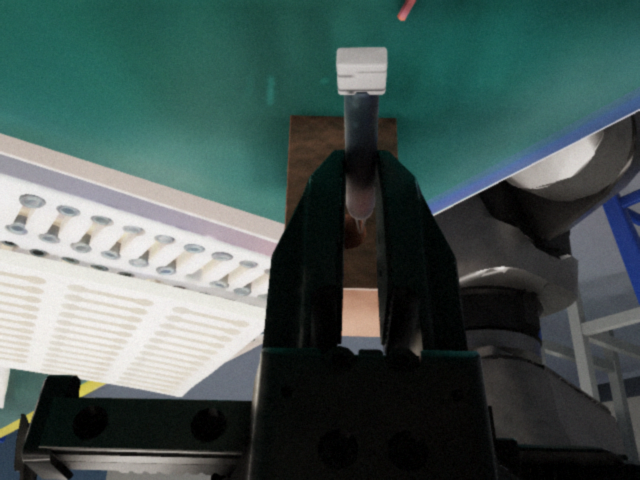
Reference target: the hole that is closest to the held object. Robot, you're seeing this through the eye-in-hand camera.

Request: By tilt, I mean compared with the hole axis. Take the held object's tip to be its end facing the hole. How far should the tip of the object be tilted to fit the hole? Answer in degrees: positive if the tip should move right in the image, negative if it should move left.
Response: -3°
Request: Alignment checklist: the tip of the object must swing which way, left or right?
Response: left
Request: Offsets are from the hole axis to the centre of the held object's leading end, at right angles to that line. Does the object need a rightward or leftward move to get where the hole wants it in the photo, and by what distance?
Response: Leftward, 5 mm
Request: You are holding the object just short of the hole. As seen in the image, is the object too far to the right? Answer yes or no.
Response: Yes
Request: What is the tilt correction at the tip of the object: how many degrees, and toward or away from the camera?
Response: 9° toward the camera
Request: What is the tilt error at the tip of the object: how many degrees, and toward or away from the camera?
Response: 9° away from the camera
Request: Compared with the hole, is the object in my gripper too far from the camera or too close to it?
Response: It's too close to the camera.
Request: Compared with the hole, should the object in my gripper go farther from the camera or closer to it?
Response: It should go farther from the camera.
